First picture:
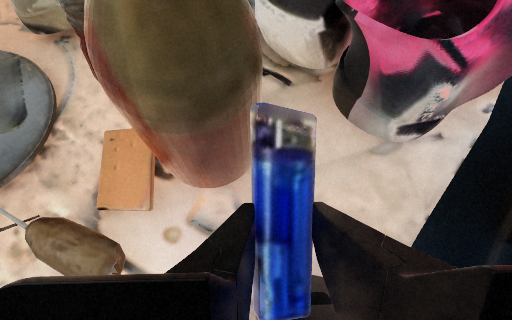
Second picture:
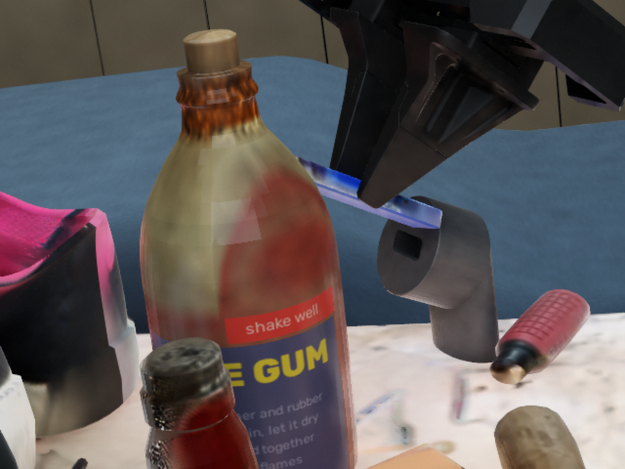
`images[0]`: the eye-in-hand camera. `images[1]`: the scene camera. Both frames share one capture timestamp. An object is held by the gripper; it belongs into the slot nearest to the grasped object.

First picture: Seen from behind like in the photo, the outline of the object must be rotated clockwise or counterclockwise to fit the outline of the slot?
clockwise

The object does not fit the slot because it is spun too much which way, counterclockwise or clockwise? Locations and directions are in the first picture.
counterclockwise

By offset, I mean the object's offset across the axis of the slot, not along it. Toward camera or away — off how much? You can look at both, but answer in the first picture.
15.9 mm toward the camera.

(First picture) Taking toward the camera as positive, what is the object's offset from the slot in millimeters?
15.9 mm

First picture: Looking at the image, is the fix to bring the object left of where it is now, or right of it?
The fix is to bring it right.

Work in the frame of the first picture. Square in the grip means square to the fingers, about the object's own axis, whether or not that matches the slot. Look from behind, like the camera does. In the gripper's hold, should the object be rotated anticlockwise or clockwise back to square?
It should be rotated clockwise by 11 degrees.

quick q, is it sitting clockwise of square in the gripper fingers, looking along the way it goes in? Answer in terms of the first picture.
no

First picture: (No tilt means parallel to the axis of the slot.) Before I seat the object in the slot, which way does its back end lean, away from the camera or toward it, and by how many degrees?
Toward the camera, by 2 degrees.

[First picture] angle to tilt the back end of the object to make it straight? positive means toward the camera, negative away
-2°

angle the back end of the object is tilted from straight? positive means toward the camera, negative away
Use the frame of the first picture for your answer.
+2°
